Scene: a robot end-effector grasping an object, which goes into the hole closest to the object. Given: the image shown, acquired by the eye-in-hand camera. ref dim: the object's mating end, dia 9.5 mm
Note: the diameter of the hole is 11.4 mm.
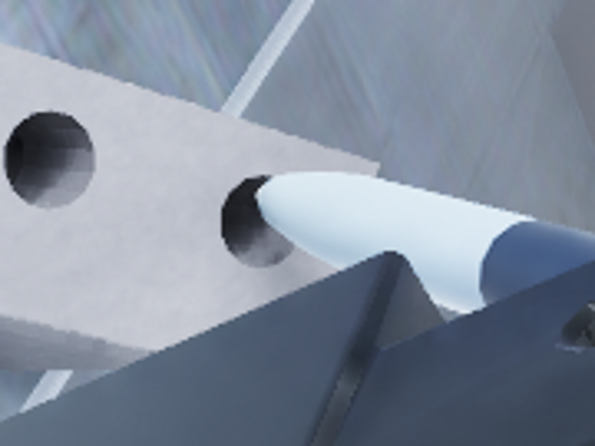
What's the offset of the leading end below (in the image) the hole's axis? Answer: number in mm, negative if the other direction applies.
-3
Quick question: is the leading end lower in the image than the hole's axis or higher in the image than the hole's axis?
Higher
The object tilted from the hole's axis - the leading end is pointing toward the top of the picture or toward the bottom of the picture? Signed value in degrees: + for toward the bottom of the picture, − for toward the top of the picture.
-4
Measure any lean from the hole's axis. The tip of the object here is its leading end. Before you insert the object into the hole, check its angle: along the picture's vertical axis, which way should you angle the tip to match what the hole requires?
Down
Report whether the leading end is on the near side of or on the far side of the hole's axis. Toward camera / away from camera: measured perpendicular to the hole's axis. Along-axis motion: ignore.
Near side
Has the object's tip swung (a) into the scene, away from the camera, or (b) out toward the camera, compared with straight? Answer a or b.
a
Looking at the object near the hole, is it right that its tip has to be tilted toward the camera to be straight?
Yes
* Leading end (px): (266, 196)
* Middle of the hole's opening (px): (261, 221)
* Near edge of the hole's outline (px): (219, 217)
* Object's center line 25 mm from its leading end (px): (342, 218)
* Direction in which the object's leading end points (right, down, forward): [-0.43, -0.17, 0.89]
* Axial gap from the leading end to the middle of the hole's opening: 7 mm
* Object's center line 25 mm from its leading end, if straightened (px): (373, 208)
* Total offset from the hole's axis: 5 mm
